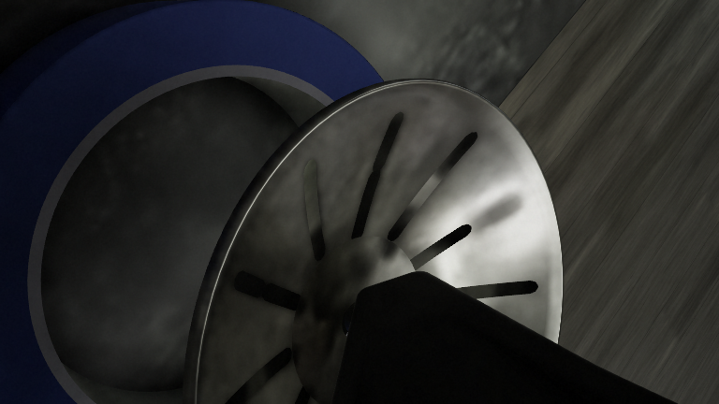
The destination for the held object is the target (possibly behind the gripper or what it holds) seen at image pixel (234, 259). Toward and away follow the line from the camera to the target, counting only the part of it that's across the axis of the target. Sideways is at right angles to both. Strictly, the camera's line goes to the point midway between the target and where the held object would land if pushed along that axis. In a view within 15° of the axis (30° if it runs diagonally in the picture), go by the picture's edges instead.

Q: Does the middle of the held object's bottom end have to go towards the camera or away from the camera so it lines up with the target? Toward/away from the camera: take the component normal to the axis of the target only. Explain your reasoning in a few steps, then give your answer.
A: Leading end at x=353, y=318, target at x=234, y=259
Gap along the axis ≈ 36.6 mm
Pushed straight in, it lands at x=250, y=263
Its miss has a component of 15.8 px away from the camera
Scale that way ≈ 3.97 px/mm
Offset = 15.8 / 3.97 = 4.0 mm
Final answer: Towards
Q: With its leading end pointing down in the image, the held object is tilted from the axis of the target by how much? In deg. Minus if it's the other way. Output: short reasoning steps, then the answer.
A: Leading end at x=353, y=318
10 mm back along its center line: x=394, y=332
If it were straight, that would be at x=389, y=338
The difference has a component of 7.5 px up in the image
At about 6.12 px/mm, that's 7.5 / 6.12 = 1.2 mm
Its tail end leans asin(1.2 / 10) = 7° that way, so its leading end points down in the image
Final answer: 7
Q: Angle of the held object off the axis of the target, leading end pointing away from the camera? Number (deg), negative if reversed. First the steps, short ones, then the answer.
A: Leading end at x=353, y=318
10 mm back along its center line: x=394, y=332
If it were straight, that would be at x=389, y=338
The difference has a component of 1.4 px away from the camera
At about 4.25 px/mm, that's 1.4 / 4.25 = 0.3 mm
Its tail end leans asin(0.3 / 10) = 2° that way, so its leading end points towards the camera
Final answer: -2
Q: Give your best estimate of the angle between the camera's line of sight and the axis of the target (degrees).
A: 33°
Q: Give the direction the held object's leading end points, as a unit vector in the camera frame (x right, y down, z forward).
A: [-0.68, -0.11, 0.72]
